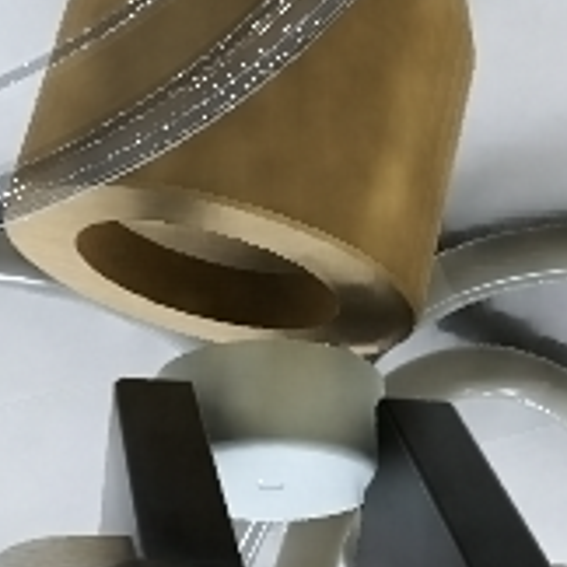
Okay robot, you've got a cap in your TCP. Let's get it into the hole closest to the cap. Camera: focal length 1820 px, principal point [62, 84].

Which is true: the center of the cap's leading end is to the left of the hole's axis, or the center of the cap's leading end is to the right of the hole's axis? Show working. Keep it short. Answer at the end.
Leading end at [267, 384], hole at [205, 277]
Gap along the axis ≈ 7.5 mm
Pushed straight in, it lands at [285, 311]
Its miss has a component of 86.1 px to the right
Scale that way ≈ 10.42 px/mm
Offset = 86.1 / 10.42 = 8.3 mm
So: right
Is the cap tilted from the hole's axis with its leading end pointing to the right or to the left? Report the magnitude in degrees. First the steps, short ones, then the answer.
Leading end at [267, 384]
10 mm back along its center line: [270, 485]
If it were straight, that would be at [243, 485]
The difference has a component of 26.1 px to the right
At about 10.85 px/mm, that's 26.1 / 10.85 = 2.4 mm
Its tail end leans asin(2.4 / 10) = 14° that way, so its leading end points to the left
So: left, 14°
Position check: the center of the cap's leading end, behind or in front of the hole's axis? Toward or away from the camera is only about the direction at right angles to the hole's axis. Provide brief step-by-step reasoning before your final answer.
Leading end at [267, 384], hole at [205, 277]
Gap along the axis ≈ 7.5 mm
Pushed straight in, it lands at [285, 311]
Its miss has a component of 12.2 px away from the viewer
Scale that way ≈ 3.23 px/mm
Offset = 12.2 / 3.23 = 3.8 mm
So: behind
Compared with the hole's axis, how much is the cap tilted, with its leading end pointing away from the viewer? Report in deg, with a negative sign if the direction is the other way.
8
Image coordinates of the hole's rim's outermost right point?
[338, 312]
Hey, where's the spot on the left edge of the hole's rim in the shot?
[74, 242]
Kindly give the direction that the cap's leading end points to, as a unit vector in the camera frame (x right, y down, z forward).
[0.03, -0.85, 0.52]
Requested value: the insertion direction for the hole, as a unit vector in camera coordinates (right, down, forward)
[0.27, -0.88, 0.39]
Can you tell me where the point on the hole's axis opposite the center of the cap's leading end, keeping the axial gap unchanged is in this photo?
[186, 350]
